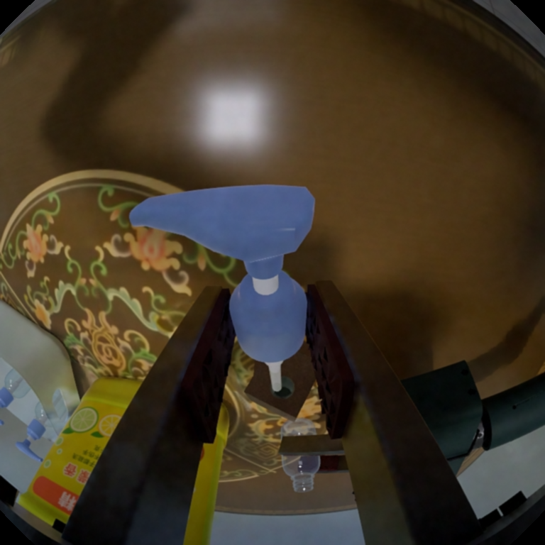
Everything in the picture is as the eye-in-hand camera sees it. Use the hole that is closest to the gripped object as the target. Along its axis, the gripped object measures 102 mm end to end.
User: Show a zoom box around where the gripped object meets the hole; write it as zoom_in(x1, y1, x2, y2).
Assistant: zoom_in(230, 330, 330, 430)
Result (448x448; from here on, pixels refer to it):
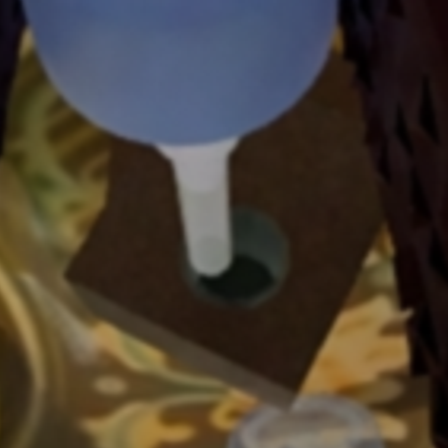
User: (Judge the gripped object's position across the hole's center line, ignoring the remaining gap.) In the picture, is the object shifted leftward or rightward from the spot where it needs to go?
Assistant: It's shifted leftward.
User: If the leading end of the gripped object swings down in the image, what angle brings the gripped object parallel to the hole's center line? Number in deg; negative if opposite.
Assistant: -5
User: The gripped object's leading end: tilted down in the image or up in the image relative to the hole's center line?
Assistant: down
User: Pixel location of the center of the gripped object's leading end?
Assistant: [210, 255]
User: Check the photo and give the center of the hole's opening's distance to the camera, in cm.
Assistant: 12.9 cm
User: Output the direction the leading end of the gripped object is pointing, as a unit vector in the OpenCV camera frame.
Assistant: [0.05, 0.68, 0.73]
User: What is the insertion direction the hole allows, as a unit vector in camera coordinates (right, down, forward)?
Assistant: [0.05, 0.62, 0.78]
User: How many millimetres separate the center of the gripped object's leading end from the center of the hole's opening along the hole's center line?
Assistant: Hard to tell when looking along the axis: about 0 to 5 mm. A side view would help.
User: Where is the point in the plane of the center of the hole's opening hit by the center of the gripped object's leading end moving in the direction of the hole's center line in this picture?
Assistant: [210, 256]
